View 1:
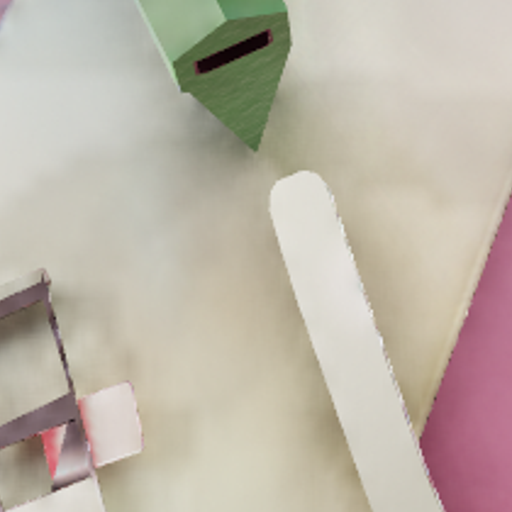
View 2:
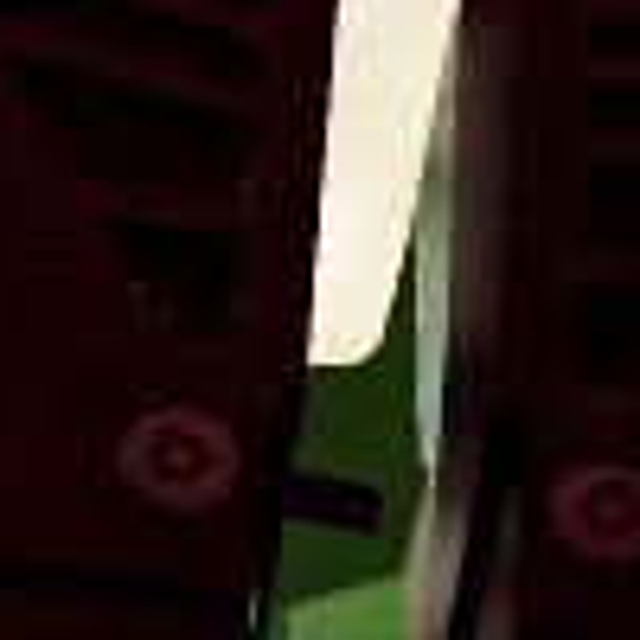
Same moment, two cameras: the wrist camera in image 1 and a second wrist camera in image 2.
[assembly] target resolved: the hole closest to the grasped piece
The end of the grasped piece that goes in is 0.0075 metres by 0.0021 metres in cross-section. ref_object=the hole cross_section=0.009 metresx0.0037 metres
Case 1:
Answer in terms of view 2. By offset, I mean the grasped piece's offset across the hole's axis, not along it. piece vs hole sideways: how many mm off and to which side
1.0 mm, right
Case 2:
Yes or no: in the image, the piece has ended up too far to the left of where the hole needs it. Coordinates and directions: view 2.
No
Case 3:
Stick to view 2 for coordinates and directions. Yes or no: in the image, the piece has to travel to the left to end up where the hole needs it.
Yes
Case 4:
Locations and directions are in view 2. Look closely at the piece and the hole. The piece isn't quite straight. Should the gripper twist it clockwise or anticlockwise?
clockwise
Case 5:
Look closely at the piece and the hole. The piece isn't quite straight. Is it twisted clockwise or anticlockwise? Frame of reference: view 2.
anticlockwise
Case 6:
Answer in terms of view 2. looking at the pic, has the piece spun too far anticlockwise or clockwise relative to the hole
anticlockwise
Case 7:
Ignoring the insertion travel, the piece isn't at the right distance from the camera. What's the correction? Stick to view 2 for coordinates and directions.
Bring it closer to the camera.
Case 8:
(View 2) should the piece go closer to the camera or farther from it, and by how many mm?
closer to the camera, 2.2 mm
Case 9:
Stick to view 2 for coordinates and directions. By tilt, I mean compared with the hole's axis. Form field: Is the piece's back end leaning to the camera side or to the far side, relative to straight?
The back end leans 4° to the far side.
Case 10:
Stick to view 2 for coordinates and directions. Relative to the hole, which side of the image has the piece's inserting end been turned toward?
Left
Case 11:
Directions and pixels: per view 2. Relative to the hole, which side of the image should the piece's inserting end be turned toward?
Right
